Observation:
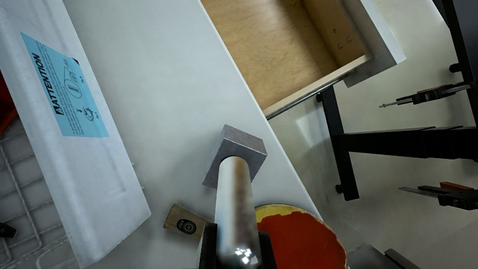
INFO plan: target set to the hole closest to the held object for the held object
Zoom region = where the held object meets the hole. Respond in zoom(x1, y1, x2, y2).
zoom(120, 69, 320, 269)
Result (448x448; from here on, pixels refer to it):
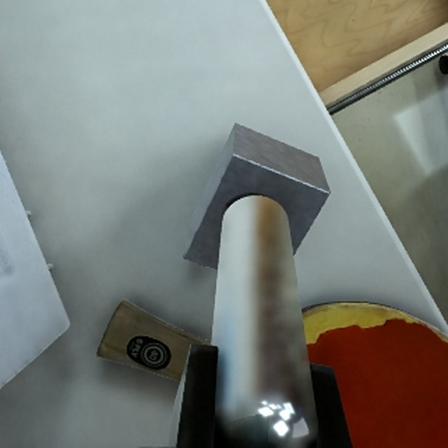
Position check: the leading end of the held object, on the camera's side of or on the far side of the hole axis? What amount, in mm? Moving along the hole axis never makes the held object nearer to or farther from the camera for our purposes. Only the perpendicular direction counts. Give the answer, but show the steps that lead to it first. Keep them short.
Leading end at (255, 222), hole at (251, 220)
Gap along the axis ≈ 19.5 mm
Pushed straight in, it lands at (254, 197)
Its miss has a component of 23.2 px towards the camera
Scale that way ≈ 1.97 px/mm
Offset = 23.2 / 1.97 = 11.8 mm
Answer: Camera's side, 11.8 mm
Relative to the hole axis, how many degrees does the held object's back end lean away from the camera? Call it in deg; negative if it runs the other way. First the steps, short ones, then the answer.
If it were straight, the held object would be seen about 33° from end-on
It's seen about 34° from end-on
Its back end leans 34 - 33 = 1° away from the camera, so its leading end points towards the camera
Answer: 1
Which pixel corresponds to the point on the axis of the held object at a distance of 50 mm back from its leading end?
(258, 317)
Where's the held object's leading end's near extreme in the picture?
(255, 193)
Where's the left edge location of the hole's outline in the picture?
(219, 221)
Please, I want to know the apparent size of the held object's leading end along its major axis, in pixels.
65 px
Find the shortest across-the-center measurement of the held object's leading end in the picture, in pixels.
55 px
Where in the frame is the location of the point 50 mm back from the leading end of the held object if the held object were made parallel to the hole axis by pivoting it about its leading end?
(257, 316)
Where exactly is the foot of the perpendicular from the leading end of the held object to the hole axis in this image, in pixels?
(251, 247)
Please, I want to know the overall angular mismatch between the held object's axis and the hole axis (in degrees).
1°
